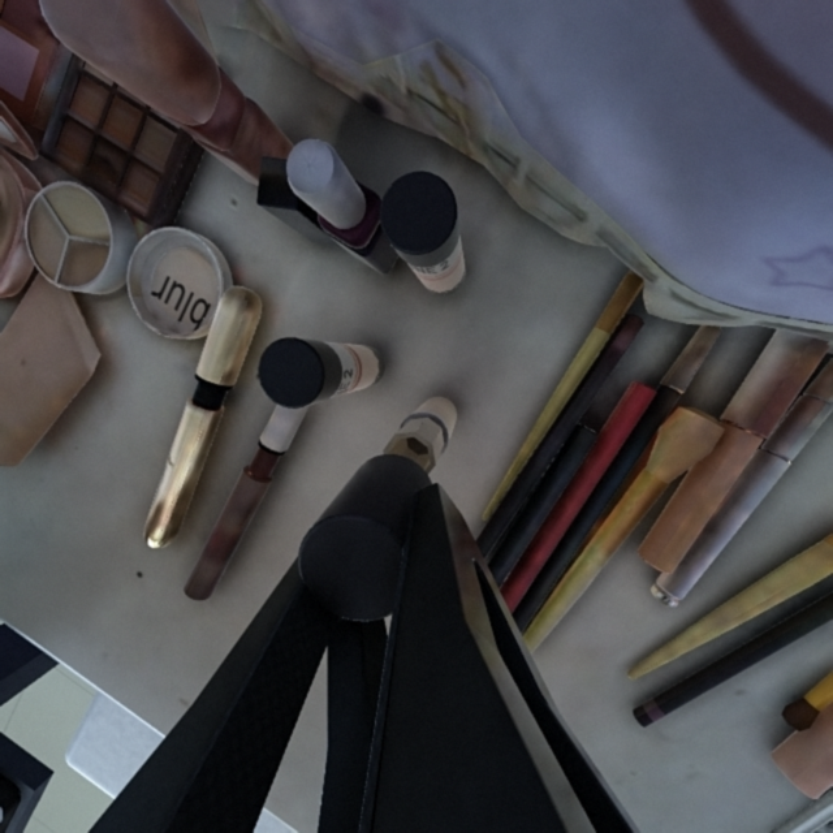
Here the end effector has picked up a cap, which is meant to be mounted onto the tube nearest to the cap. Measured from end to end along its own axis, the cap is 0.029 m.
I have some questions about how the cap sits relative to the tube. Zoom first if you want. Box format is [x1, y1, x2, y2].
[280, 340, 530, 590]
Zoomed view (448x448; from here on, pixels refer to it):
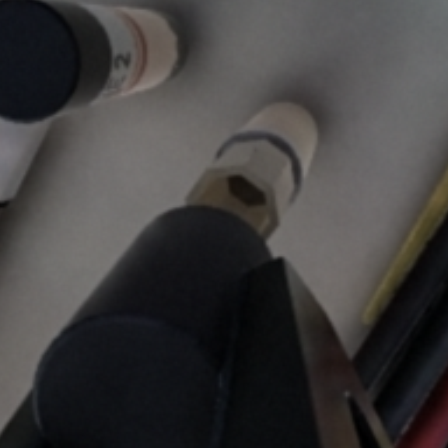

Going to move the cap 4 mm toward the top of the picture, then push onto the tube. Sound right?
No. Tilt the cap's back end 5° toward the top of the picture, pivoting on its leading end. Then make that move, and push it straight on.
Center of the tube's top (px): (231, 211)
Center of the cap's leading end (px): (202, 274)
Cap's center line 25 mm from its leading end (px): (146, 389)
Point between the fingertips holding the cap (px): (202, 331)
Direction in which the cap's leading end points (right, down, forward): [0.15, -0.23, 0.96]
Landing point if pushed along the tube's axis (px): (227, 235)
